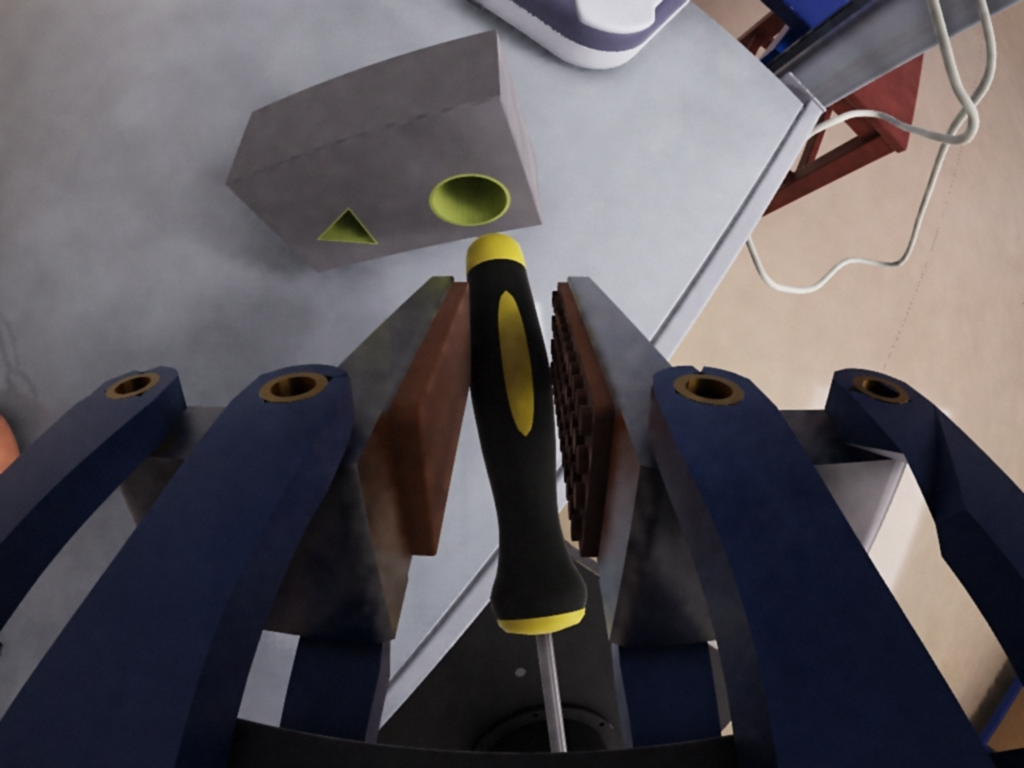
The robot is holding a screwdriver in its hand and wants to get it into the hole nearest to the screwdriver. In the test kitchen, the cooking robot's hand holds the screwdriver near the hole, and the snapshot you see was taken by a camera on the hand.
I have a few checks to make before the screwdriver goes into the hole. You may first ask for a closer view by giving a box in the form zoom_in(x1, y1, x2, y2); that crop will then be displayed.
zoom_in(290, 140, 670, 520)
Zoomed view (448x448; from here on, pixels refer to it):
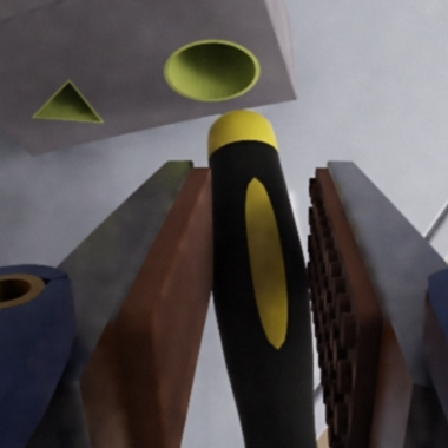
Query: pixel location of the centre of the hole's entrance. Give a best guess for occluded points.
(212, 72)
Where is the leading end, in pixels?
(238, 121)
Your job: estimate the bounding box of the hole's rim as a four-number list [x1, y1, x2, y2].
[168, 43, 255, 98]
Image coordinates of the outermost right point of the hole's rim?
(255, 71)
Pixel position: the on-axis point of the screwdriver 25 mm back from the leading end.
(253, 233)
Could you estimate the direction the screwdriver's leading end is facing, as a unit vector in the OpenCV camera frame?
[-0.12, -0.93, 0.35]
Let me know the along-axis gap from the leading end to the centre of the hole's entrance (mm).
9.1
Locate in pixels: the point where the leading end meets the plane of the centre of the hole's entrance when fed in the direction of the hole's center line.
(237, 87)
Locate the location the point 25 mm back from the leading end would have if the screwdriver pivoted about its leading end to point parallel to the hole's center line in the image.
(243, 234)
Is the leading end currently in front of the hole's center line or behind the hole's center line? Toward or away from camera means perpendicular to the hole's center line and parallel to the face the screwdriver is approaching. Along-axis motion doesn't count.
Behind
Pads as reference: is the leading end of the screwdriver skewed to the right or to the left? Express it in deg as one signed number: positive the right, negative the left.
-7
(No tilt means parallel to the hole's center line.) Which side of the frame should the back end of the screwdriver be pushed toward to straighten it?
Left
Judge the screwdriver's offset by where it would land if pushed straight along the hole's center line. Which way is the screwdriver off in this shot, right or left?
It's off to the right.
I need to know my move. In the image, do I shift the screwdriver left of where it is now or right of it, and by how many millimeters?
Left of it, 5.1 mm
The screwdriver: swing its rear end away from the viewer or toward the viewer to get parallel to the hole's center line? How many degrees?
1° away
